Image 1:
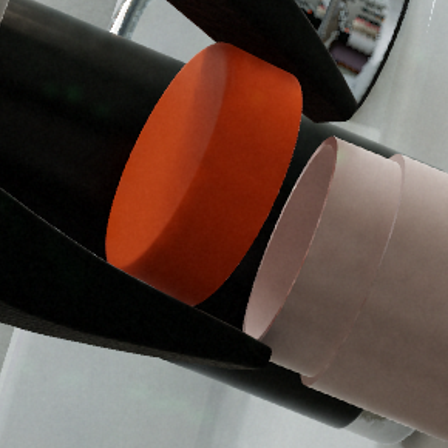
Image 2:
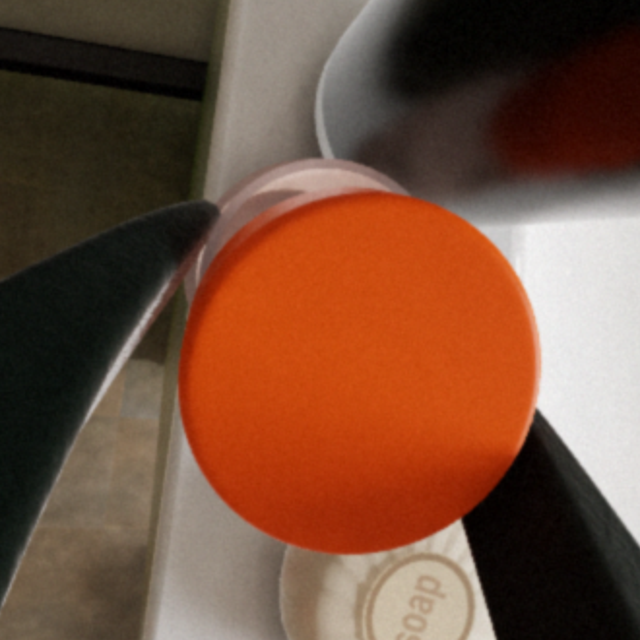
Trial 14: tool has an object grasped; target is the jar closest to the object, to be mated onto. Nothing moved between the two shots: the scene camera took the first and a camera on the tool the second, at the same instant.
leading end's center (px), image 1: [236, 190]
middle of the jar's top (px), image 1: [289, 243]
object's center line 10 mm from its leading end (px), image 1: [196, 171]
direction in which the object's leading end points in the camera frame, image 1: [0.86, 0.40, 0.30]
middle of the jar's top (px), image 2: [328, 285]
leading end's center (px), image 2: [347, 345]
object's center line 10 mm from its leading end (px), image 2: [359, 364]
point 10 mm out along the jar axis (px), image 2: [340, 288]
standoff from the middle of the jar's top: 16.1 mm
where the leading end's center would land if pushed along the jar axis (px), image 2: [326, 333]
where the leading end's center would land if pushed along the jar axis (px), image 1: [305, 218]
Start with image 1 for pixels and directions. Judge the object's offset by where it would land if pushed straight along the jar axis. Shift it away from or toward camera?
Away
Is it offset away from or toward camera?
Toward
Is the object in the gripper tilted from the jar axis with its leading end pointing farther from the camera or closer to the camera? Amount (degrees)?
8° farther
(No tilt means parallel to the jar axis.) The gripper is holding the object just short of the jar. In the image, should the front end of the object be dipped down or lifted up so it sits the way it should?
up
